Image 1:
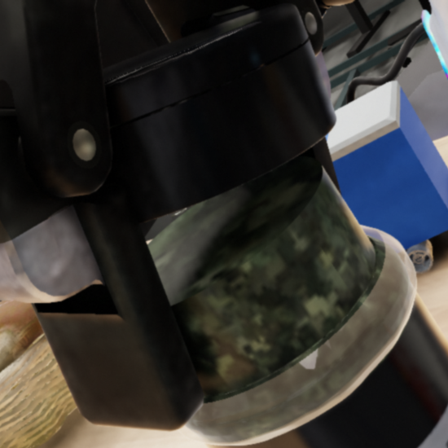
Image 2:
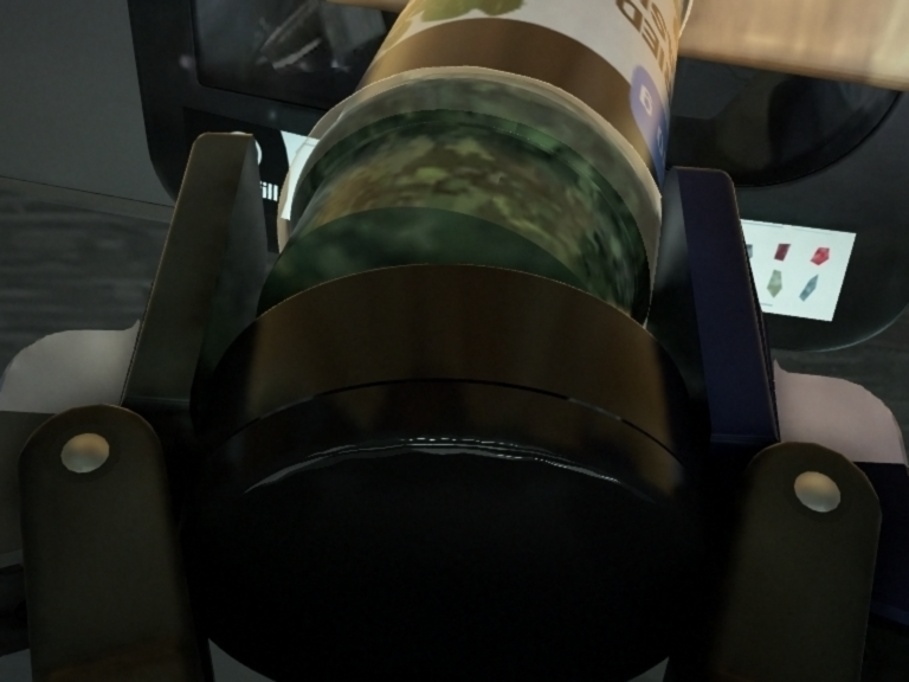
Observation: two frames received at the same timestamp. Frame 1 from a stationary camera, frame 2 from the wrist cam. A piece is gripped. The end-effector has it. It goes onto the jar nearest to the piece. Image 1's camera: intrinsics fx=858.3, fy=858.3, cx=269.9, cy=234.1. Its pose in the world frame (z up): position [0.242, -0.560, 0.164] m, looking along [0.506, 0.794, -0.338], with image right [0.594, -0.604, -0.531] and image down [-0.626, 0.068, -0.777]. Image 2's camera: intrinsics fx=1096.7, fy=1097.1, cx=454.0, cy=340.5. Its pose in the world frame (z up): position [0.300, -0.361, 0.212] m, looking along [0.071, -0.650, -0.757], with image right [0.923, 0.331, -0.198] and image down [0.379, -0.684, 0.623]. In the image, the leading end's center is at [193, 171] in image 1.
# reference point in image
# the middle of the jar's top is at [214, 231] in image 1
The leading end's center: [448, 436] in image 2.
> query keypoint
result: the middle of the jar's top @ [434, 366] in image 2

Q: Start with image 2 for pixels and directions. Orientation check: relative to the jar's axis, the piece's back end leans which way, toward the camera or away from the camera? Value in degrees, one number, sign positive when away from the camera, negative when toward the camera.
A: 5
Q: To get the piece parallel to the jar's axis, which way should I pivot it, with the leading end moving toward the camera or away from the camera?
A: away
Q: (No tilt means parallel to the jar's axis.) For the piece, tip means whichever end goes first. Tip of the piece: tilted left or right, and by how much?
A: Left by 12°
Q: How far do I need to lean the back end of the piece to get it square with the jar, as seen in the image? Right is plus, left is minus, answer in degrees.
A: -12°
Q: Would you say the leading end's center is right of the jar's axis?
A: yes
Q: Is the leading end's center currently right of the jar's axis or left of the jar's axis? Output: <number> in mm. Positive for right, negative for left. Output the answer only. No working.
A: 3.6
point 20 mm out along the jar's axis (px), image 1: [144, 132]
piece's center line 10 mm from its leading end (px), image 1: [170, 114]
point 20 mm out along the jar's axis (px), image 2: [390, 498]
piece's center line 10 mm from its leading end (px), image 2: [446, 517]
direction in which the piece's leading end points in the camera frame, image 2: [0.02, -0.74, 0.68]
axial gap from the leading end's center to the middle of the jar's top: 9.8 mm
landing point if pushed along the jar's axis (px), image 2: [466, 374]
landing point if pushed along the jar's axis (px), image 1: [226, 218]
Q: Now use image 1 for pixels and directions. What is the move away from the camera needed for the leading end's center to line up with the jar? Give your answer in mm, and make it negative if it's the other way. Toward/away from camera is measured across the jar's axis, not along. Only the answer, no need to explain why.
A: -2.3
